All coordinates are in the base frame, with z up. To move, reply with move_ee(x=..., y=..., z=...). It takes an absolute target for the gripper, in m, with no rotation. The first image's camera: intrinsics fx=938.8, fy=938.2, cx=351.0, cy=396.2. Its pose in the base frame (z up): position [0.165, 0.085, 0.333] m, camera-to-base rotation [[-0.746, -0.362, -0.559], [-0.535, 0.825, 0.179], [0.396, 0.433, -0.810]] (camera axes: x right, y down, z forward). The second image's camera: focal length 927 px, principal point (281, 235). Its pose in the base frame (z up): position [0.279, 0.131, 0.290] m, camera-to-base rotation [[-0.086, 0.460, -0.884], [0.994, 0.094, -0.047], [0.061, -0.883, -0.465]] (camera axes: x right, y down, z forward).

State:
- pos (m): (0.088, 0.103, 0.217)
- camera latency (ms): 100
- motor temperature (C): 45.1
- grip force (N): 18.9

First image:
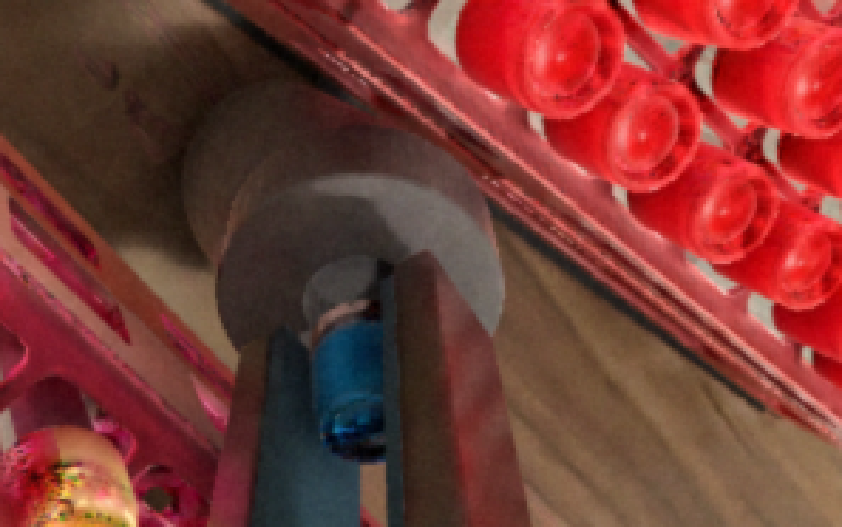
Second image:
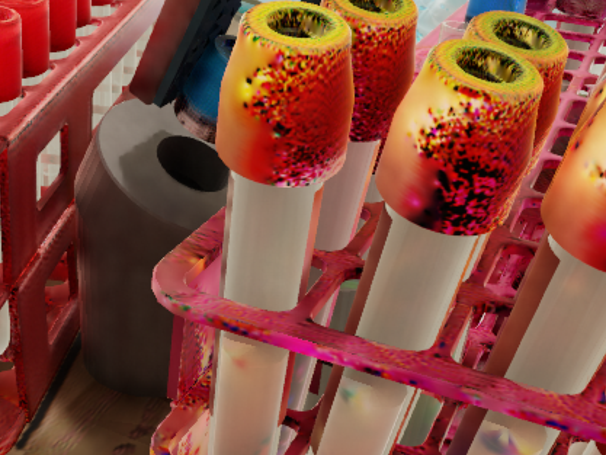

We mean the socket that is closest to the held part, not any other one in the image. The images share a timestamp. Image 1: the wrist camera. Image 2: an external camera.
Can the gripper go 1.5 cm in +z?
move_ee(x=0.088, y=0.103, z=0.232)

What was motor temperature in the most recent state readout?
45.1 C
